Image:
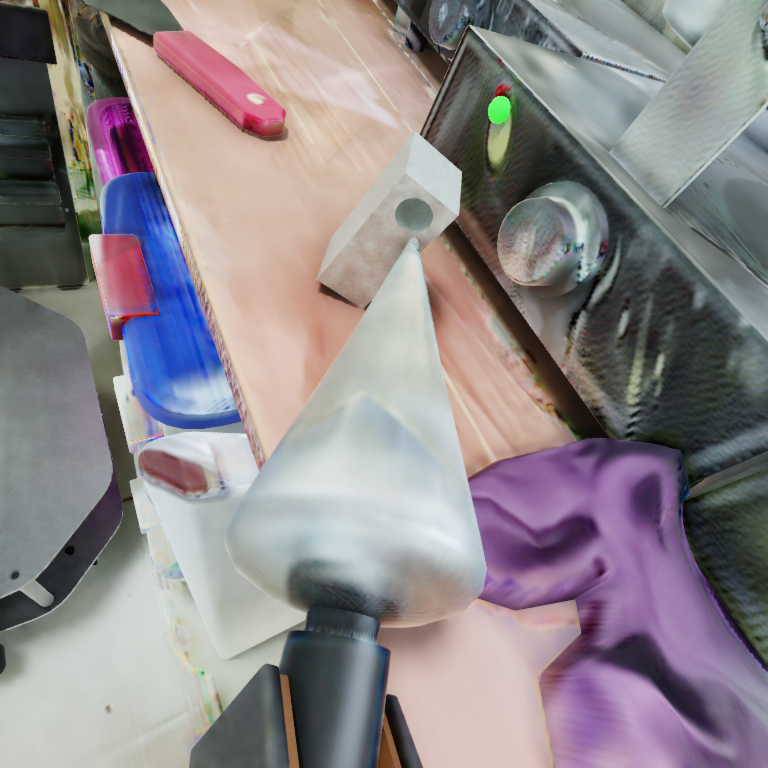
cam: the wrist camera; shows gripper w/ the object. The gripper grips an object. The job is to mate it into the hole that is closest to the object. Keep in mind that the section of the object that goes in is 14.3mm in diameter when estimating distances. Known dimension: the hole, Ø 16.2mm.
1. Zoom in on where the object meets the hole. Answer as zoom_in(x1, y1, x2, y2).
zoom_in(330, 170, 470, 310)
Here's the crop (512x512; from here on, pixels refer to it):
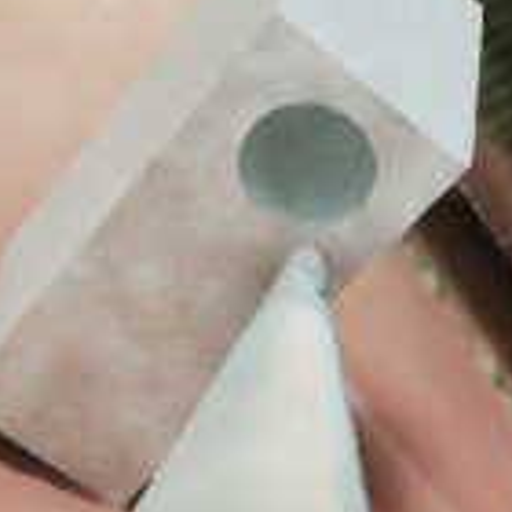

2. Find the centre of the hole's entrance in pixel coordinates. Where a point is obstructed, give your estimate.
(307,168)

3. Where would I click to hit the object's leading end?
(307,253)

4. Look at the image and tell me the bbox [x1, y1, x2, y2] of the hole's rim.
[238, 103, 376, 228]

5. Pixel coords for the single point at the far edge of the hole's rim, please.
(296,228)

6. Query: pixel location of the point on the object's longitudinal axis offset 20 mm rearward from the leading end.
(288,356)

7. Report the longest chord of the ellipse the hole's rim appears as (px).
139

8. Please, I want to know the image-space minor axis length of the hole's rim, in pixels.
125

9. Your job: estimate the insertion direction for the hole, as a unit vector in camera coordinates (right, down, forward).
[0.14, -0.78, 0.61]

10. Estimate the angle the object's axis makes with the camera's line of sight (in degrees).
35

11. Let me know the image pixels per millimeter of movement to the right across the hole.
8.6

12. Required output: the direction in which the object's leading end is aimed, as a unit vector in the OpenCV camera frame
[0.15, -0.78, 0.60]

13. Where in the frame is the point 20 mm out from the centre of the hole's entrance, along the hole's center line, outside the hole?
(288,269)

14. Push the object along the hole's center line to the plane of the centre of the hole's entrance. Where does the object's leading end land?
(308,251)

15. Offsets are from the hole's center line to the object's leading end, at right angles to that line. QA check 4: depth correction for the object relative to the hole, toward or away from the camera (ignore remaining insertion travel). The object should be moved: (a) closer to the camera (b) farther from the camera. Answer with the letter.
a

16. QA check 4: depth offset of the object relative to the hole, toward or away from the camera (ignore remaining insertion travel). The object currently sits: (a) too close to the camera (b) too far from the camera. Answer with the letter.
b

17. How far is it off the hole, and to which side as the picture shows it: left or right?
2 mm to the right

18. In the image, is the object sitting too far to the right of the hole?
Yes

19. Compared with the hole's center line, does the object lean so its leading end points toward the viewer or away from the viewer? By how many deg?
0°

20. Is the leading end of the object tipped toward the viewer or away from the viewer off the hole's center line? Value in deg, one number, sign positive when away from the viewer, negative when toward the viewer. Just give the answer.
0
